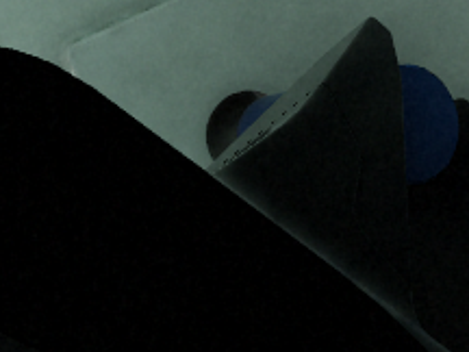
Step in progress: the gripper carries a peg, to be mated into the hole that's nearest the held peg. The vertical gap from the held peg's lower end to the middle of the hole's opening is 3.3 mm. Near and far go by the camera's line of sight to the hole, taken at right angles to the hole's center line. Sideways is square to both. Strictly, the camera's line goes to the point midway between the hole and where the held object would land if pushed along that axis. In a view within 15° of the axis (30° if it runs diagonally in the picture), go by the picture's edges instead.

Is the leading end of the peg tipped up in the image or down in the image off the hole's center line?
down

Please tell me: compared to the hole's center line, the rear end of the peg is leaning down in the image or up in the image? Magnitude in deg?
11.1 deg up

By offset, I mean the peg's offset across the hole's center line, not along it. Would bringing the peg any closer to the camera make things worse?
No

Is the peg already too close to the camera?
No

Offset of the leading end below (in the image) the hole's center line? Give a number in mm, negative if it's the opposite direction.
-2

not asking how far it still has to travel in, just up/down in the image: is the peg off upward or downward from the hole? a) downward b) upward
b
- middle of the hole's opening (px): (247,132)
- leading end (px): (273,134)
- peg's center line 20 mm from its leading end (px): (317,131)
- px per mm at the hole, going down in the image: 5.1
